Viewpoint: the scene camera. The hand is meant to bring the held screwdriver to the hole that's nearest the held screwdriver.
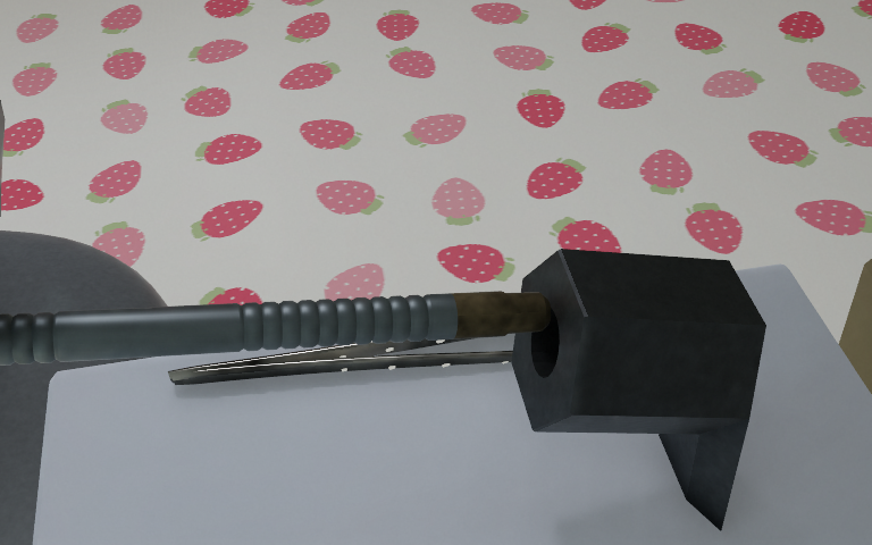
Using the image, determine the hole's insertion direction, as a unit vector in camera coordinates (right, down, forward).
[0.96, 0.06, 0.29]
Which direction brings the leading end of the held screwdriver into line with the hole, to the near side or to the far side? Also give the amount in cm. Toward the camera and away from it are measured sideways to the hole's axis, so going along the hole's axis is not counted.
far side, 0.33 cm
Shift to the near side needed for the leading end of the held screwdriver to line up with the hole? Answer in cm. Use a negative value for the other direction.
-0.33
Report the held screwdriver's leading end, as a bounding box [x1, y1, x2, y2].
[538, 292, 553, 330]
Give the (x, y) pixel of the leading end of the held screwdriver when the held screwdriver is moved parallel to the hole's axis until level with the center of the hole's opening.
[553, 311]
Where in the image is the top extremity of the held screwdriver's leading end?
[544, 291]
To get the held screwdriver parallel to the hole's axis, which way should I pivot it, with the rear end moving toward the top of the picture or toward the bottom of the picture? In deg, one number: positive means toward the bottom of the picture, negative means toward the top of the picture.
-5
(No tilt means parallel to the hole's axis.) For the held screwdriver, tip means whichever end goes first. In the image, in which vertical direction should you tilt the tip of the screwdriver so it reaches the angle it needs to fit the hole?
Down
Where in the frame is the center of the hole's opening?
[544, 341]
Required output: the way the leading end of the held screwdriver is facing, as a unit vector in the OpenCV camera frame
[0.96, -0.04, 0.26]
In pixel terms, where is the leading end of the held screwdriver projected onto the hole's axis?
[537, 341]
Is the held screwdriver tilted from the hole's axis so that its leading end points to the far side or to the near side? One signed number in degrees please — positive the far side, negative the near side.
-2
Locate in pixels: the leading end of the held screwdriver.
[545, 311]
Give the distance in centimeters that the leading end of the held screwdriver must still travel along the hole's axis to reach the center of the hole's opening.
0.14 cm
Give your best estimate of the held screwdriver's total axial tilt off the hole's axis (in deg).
6°
